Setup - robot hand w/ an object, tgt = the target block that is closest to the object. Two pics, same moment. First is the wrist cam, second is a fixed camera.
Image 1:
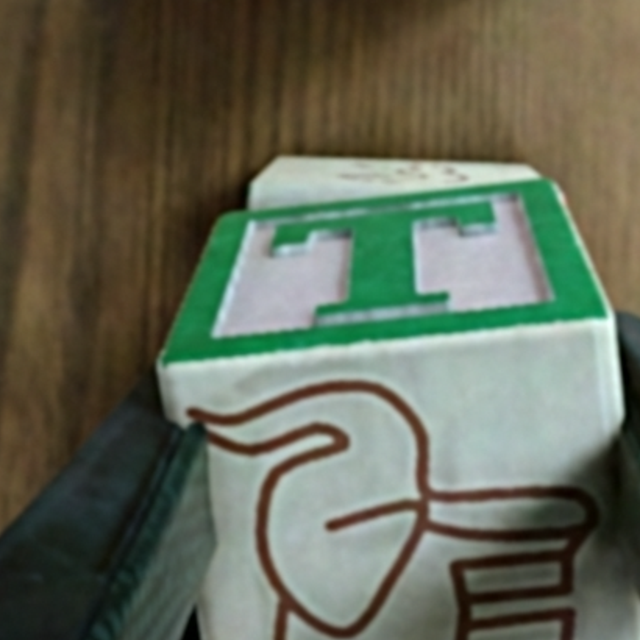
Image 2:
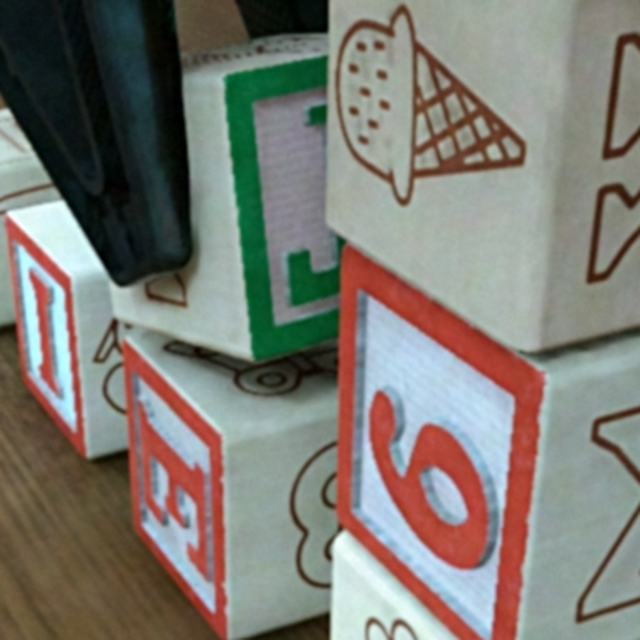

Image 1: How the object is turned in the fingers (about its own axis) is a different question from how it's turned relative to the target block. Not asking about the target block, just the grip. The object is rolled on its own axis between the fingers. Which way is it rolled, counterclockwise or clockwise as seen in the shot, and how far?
Counterclockwise, 6°

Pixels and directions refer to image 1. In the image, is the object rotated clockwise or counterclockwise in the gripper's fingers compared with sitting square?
counterclockwise

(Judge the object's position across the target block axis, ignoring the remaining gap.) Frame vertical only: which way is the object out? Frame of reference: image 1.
Toward the top

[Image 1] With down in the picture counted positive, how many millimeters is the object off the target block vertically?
-1 mm

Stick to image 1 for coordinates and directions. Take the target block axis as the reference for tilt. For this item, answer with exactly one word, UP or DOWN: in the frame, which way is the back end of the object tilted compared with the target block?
DOWN

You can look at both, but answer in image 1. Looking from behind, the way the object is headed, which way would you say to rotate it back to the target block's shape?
Clockwise.

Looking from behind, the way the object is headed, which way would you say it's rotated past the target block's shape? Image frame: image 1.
Counterclockwise.

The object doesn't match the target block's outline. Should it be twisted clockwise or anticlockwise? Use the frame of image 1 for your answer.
clockwise
